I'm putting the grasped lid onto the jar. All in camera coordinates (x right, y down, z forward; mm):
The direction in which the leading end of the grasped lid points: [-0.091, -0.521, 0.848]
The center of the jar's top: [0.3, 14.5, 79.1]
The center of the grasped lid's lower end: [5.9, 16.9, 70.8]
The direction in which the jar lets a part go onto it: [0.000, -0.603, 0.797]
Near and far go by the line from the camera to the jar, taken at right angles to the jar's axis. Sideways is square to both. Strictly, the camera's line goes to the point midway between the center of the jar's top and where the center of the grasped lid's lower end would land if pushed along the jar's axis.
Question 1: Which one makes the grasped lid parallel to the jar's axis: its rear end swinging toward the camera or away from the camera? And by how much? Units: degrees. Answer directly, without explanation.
away, 5 degrees

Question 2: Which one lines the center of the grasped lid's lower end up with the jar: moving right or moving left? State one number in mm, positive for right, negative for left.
-5.7

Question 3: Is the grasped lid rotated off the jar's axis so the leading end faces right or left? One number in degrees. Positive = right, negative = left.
-6

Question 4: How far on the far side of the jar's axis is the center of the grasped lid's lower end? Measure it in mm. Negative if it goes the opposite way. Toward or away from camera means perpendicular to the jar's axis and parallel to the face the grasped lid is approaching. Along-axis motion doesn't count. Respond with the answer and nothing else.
-2.8
